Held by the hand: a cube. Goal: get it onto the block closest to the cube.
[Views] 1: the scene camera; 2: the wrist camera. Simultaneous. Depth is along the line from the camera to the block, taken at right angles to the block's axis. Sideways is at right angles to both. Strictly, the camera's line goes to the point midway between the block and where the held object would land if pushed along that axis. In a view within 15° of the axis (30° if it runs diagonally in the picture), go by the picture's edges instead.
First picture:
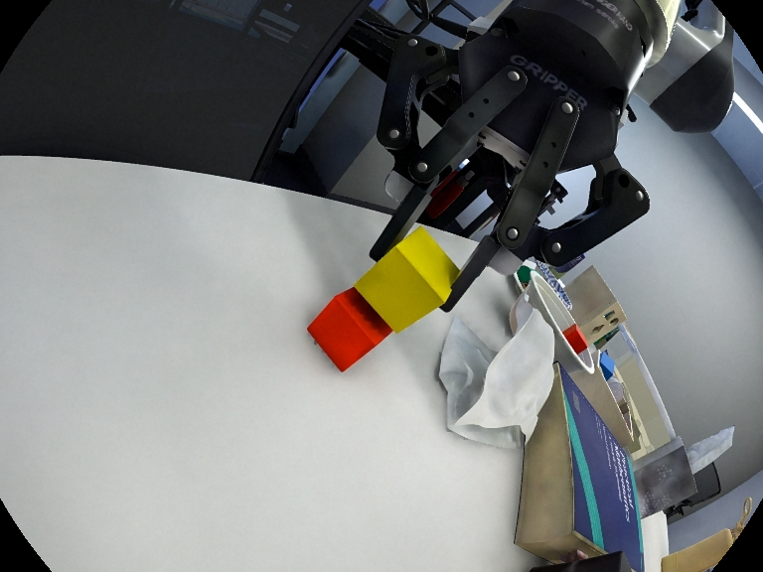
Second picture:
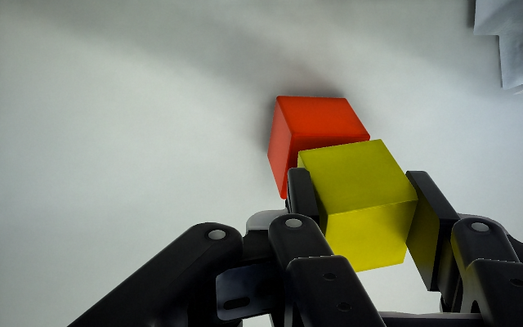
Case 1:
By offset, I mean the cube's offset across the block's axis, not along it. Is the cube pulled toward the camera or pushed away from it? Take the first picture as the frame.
pushed
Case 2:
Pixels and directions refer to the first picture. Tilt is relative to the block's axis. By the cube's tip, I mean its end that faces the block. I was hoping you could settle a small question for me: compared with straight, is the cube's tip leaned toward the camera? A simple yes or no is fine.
No
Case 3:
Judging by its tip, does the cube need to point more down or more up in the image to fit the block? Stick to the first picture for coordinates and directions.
down
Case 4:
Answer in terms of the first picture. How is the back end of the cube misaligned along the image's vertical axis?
Tilted down
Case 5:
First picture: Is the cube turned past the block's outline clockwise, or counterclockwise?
counterclockwise
